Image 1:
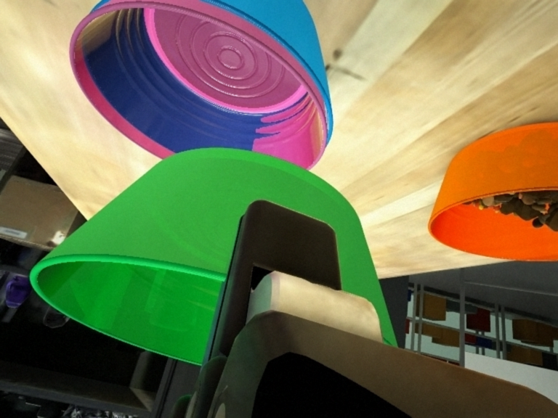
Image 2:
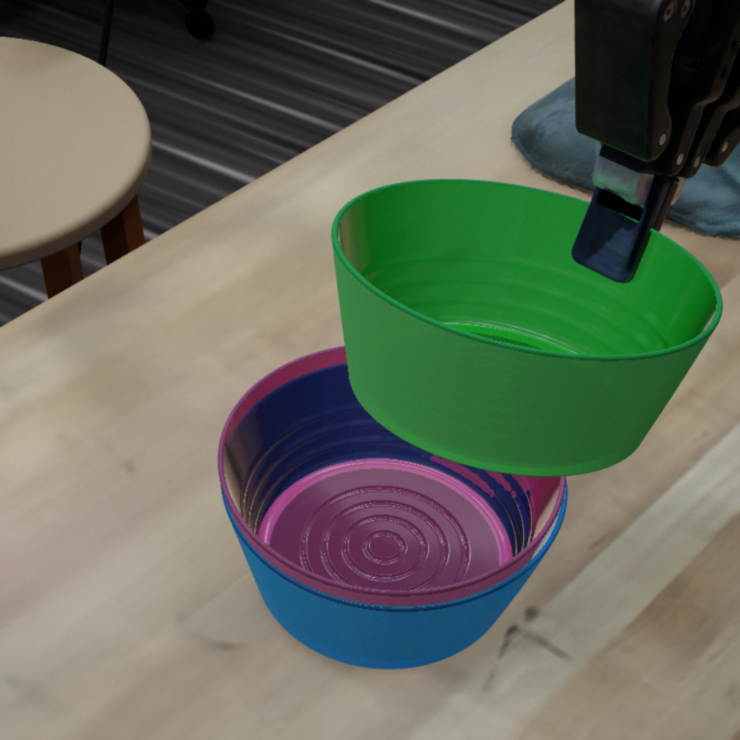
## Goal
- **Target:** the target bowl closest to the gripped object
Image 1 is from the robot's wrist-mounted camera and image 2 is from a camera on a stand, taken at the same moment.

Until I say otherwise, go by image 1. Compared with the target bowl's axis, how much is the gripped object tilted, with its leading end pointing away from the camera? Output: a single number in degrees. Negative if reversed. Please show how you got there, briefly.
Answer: Leading end at [251, 226]
10 mm back along its center line: [246, 245]
If it were straight, that would be at [246, 248]
The difference has a component of 1.6 px closer to the camera
At about 0.63 px/mm, that's 1.6 / 0.63 = 2.5 mm
Its back end leans asin(2.5 / 10) = 14° that way, so its leading end points farther from the camera
So: 14

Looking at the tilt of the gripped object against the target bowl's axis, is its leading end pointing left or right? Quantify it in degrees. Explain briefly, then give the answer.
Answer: Leading end at [251, 226]
10 mm back along its center line: [246, 245]
If it were straight, that would be at [246, 248]
The difference has a component of 1.1 px left
At about 2.33 px/mm, that's 1.1 / 2.33 = 0.5 mm
Its back end leans asin(0.5 / 10) = 3° that way, so its leading end points right
So: 3° right
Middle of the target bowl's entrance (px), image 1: [205, 125]
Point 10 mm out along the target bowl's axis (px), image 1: [199, 142]
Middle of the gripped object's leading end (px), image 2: [495, 399]
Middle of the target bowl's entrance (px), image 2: [391, 457]
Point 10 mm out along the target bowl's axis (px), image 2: [393, 437]
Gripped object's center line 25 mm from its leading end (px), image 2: [512, 330]
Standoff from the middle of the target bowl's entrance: 44.8 mm
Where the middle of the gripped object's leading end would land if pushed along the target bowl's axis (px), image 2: [481, 497]
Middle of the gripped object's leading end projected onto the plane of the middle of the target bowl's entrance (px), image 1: [273, 142]

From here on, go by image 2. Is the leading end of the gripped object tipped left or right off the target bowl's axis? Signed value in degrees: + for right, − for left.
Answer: -5

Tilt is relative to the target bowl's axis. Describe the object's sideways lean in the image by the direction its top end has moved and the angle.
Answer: Right, 5°

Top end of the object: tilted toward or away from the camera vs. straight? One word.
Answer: away

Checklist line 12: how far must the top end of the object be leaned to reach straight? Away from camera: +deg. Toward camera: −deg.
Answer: -14°
